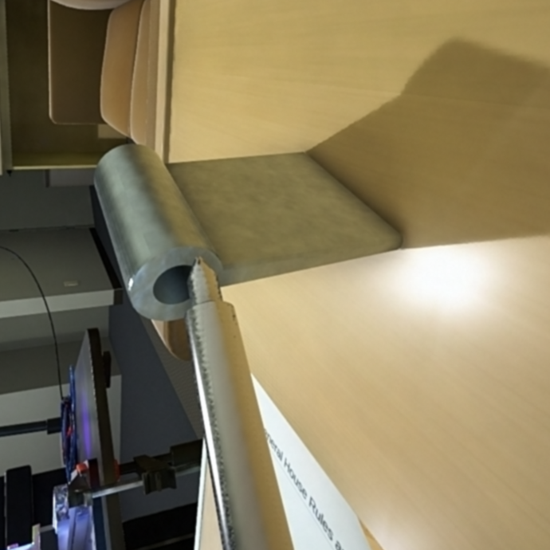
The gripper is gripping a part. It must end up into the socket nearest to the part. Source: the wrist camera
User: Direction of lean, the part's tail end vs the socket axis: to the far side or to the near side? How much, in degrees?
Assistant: Far side, 13 degrees
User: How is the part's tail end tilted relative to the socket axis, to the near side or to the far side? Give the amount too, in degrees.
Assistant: Far side, 13 degrees
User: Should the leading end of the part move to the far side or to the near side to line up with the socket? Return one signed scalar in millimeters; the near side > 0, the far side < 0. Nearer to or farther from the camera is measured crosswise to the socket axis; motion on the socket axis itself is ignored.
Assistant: -7.3
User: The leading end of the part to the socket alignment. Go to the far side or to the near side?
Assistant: Far side
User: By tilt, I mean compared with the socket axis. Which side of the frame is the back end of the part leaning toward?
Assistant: Left
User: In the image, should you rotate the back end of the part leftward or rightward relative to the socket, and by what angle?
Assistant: Rightward, 13°
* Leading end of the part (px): (198, 258)
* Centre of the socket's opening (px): (177, 285)
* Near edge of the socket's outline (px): (169, 268)
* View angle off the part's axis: 58 degrees
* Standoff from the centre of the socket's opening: 2.9 mm
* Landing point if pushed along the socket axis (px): (193, 249)
